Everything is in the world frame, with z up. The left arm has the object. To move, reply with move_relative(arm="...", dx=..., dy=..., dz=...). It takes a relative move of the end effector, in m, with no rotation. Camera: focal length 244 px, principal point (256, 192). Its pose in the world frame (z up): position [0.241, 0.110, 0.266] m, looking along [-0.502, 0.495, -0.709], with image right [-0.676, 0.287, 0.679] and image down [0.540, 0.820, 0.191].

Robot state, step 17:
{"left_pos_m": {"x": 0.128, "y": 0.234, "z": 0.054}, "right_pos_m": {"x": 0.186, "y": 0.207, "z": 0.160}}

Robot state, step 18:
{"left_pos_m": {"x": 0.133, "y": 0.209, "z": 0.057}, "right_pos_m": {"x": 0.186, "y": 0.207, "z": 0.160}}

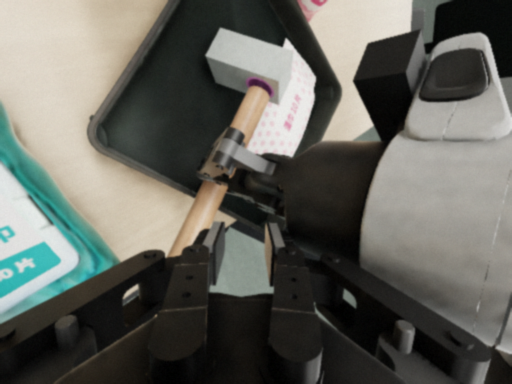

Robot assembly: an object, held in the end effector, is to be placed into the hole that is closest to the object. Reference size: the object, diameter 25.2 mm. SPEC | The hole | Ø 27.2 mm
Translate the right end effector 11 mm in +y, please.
move_relative(arm="right", dx=0.000, dy=0.011, dz=0.000)
